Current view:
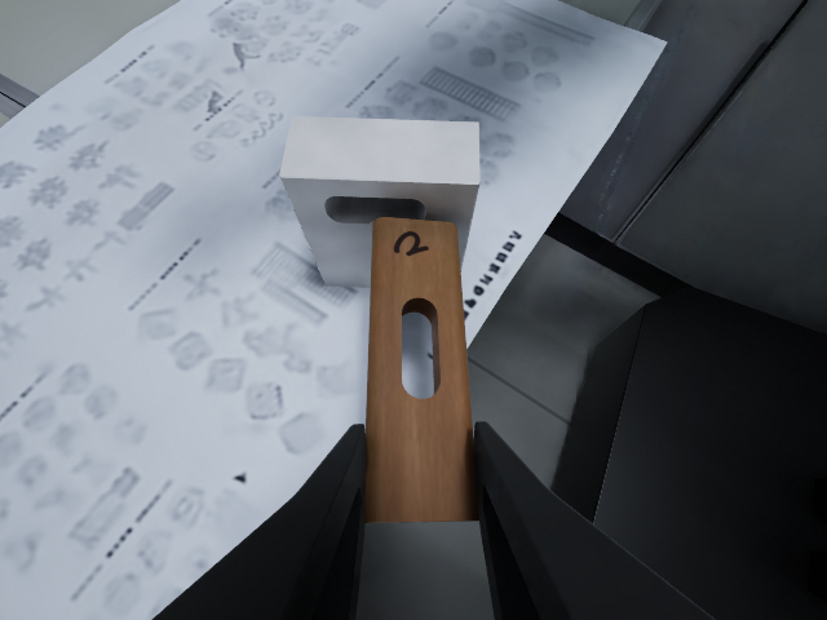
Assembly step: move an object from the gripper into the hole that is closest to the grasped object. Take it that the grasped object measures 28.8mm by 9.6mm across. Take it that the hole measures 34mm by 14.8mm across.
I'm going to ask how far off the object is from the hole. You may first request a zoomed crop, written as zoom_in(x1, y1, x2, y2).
zoom_in(140, 80, 580, 520)
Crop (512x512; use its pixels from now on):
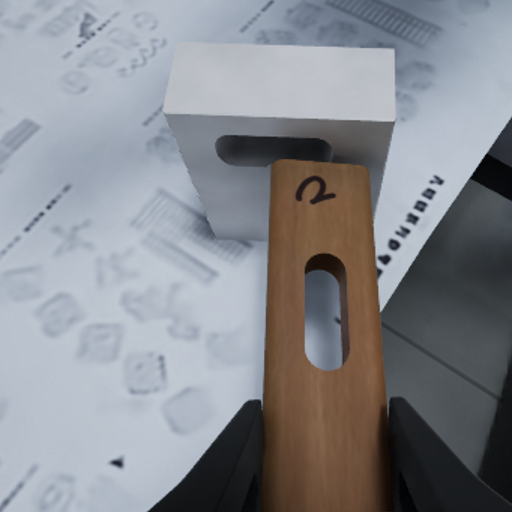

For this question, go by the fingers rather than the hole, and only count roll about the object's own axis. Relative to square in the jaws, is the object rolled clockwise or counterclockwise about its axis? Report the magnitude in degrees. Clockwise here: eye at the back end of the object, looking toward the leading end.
Clockwise, 9.3°

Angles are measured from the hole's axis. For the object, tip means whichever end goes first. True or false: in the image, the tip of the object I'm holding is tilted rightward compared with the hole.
False

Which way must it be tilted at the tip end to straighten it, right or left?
right

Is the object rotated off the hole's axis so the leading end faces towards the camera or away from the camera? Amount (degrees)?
Away, 3.6°

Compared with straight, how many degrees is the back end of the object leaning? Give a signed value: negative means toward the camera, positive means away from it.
-3.6°

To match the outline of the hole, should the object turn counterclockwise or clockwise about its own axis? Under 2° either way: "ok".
Counterclockwise

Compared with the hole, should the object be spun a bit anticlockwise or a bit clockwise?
anticlockwise

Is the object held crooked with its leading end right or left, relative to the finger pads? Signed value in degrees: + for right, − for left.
0.3

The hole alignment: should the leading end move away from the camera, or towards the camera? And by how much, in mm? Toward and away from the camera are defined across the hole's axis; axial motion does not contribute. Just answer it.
Towards, 1.5 mm

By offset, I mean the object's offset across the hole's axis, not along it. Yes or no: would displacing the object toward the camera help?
Yes

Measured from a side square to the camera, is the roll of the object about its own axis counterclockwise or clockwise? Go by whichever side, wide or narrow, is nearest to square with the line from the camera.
Clockwise

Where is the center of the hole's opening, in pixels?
[274, 152]

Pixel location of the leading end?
[320, 172]

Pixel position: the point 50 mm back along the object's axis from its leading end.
[323, 336]

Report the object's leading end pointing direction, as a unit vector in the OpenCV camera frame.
[-0.02, -0.89, 0.45]

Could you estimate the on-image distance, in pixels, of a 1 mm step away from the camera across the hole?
2.1

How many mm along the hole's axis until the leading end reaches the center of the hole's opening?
4.4 mm

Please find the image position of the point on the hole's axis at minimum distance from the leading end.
[273, 165]

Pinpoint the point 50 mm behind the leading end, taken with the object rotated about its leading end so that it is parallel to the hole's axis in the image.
[311, 339]

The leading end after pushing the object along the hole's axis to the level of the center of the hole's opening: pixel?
[320, 160]

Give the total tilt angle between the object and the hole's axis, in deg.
4.8°
